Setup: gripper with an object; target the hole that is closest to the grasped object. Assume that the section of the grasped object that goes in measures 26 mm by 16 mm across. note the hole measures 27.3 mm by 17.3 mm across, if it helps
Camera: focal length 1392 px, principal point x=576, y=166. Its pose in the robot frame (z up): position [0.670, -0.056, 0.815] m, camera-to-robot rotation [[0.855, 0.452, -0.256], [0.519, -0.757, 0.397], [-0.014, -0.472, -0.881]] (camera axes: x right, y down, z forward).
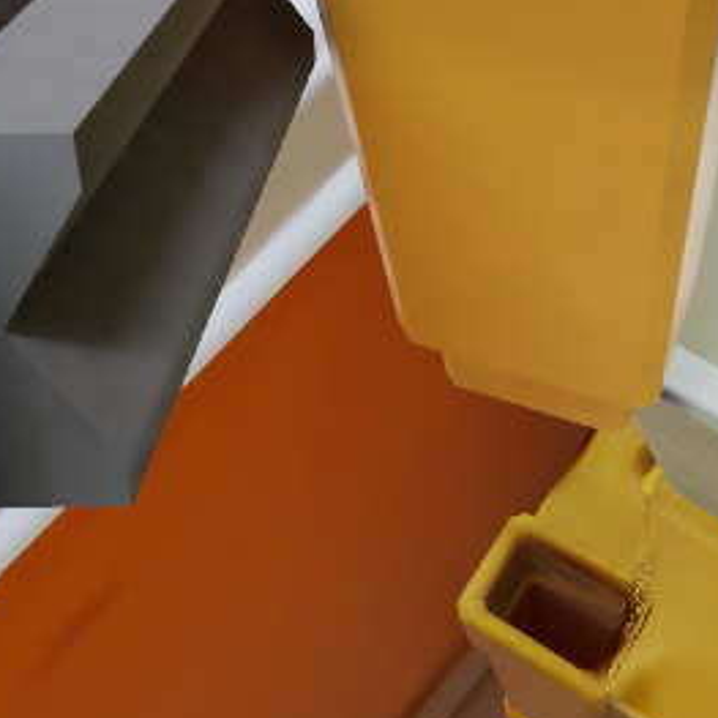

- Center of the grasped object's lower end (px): x=550, y=356
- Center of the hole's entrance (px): x=555, y=604
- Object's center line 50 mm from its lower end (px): x=546, y=178
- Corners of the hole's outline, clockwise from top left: x=522, y=535, x=632, y=602, x=590, y=677, x=478, y=606
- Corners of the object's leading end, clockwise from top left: x=481, y=279, x=657, y=331, x=624, y=437, x=441, y=381
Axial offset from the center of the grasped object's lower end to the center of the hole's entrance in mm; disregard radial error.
Can't tell exactly from nearly end-on: roughly 112 to 143 mm. A side view would help.
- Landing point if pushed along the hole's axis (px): x=567, y=554
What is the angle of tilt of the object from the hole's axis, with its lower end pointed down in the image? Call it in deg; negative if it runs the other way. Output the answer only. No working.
2
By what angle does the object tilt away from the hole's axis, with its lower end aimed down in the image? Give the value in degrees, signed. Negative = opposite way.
2
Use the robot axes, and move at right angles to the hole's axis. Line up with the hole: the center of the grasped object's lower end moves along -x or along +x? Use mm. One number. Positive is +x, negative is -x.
3.3
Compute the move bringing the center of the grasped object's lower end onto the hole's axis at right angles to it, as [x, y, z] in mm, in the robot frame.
[3.3, -10.2, 0.0]
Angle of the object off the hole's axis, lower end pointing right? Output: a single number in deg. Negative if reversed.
-1
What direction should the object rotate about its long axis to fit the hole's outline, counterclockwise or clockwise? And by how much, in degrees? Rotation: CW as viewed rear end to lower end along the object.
Clockwise, 14 degrees
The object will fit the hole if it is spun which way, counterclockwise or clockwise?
clockwise
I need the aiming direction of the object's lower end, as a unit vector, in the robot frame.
[0.00, -0.03, -1.00]
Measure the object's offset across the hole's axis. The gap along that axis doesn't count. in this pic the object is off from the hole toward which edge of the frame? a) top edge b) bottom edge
a
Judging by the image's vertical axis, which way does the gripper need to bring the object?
Down
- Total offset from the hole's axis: 10.8 mm
